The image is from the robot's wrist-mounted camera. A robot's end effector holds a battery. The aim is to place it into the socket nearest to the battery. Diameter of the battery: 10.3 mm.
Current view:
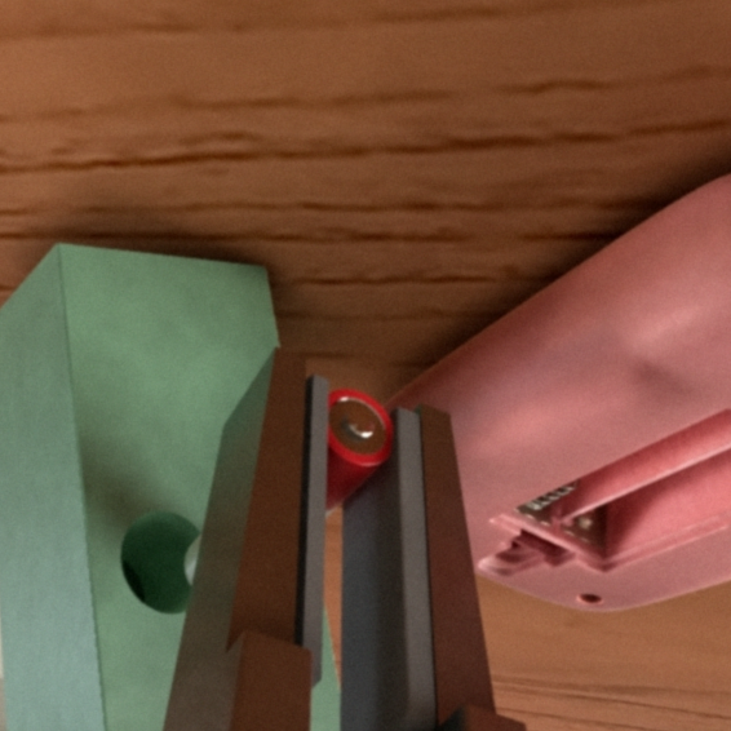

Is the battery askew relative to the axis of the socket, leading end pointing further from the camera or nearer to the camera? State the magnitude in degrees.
Further, 1°
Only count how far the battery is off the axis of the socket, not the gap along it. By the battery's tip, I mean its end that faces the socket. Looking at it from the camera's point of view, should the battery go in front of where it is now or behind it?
front
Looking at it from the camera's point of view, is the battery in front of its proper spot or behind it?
behind
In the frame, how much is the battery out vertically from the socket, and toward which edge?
4.4 mm, toward the bottom edge
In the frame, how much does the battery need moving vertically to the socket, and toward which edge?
4.4 mm, toward the top edge
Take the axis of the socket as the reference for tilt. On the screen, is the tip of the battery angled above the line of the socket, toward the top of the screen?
No
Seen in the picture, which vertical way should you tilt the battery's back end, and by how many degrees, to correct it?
Down, 10°
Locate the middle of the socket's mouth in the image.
[167, 561]
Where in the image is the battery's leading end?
[216, 571]
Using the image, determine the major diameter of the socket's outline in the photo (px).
106 px
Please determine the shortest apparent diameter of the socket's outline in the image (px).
89 px
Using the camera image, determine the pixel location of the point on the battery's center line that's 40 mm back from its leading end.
[344, 439]
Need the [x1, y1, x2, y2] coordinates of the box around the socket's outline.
[120, 510, 212, 613]
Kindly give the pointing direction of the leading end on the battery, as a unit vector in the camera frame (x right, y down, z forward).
[-0.37, 0.57, 0.73]
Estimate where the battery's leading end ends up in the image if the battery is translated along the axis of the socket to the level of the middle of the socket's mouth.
[204, 577]
